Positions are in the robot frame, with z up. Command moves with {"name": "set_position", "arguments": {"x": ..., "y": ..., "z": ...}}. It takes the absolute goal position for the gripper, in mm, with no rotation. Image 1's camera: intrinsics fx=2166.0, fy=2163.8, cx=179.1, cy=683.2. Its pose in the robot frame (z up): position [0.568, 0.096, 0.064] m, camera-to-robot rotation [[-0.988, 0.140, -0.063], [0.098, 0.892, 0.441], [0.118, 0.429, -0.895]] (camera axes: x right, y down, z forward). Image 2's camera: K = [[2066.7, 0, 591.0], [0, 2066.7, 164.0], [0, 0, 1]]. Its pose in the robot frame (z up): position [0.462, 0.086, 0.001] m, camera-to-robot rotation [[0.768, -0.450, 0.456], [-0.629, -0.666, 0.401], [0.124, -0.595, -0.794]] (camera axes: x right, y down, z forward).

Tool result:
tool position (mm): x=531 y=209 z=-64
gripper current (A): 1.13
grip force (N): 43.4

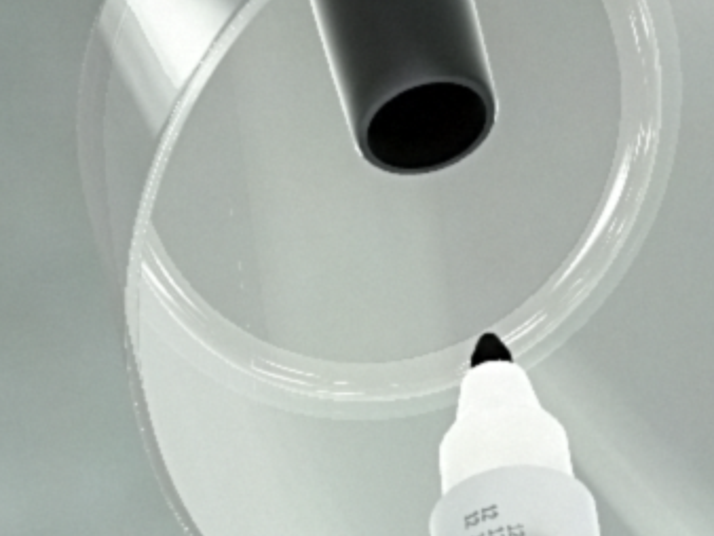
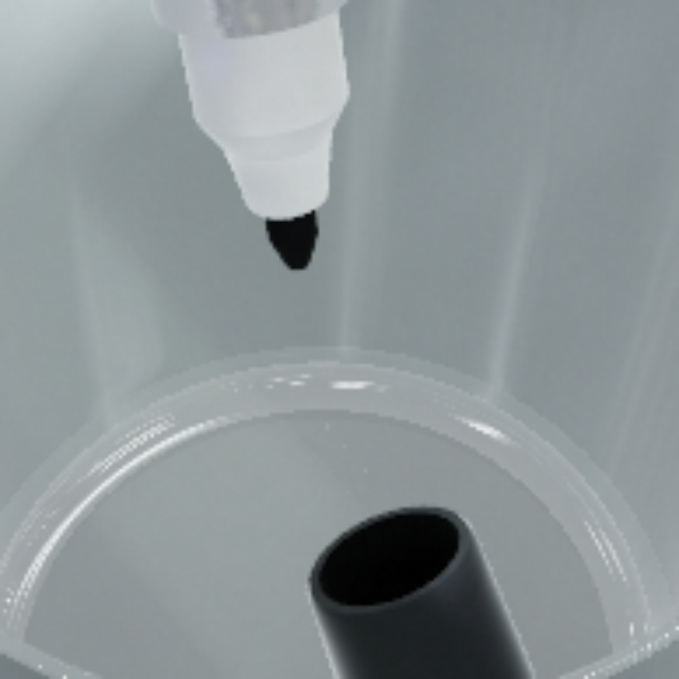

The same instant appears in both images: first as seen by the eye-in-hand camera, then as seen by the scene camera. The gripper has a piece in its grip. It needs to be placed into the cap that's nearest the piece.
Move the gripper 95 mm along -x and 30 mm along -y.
{"name": "set_position", "arguments": {"x": 436, "y": 179, "z": -64}}
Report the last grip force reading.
43.4 N
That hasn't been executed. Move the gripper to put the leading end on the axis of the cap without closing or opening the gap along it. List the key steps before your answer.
Now at x=531 y=209 z=-64
Move by x=-1 y=3 z=-2
x: 531 - 1 = 530
y: 209 + 3 = 212
z: -64 - 2 = -66
Final answer: {"name": "set_position", "arguments": {"x": 530, "y": 212, "z": -66}}
